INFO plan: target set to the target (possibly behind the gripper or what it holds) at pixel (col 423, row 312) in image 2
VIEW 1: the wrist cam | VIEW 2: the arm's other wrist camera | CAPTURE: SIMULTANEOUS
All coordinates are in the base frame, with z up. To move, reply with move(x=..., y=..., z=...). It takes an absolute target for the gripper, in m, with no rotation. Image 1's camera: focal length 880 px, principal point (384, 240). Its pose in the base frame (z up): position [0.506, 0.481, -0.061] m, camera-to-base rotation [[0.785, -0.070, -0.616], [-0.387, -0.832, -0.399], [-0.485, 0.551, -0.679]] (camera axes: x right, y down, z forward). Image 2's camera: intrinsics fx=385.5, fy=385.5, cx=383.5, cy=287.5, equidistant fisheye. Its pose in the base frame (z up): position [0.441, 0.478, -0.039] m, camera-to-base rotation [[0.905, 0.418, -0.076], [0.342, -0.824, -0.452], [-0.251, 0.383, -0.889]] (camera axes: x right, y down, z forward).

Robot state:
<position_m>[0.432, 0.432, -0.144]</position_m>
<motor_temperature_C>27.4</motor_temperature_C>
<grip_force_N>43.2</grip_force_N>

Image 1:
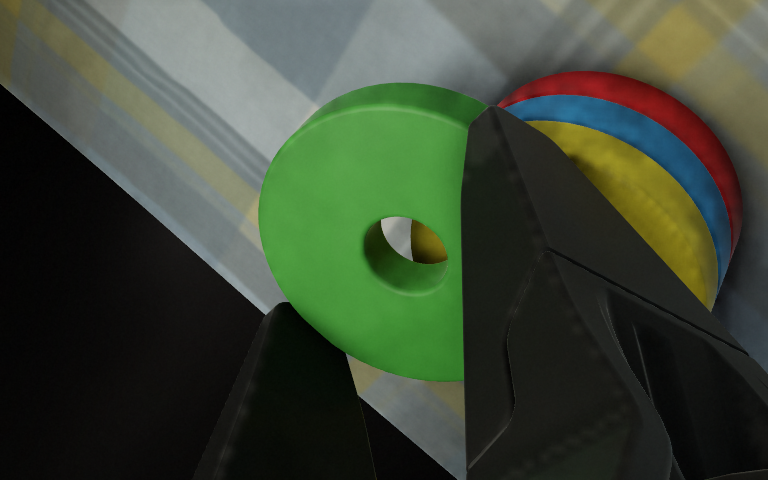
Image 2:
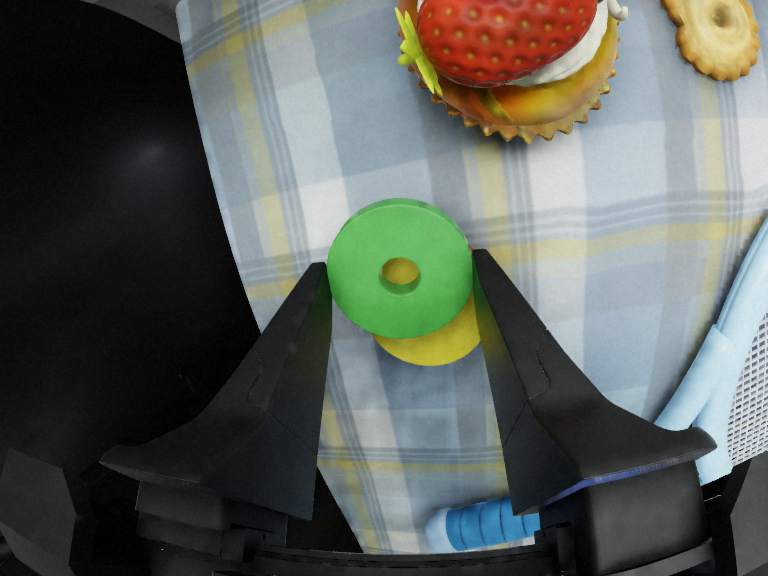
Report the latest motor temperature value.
27.4 C
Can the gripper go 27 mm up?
move(x=0.432, y=0.432, z=-0.117)
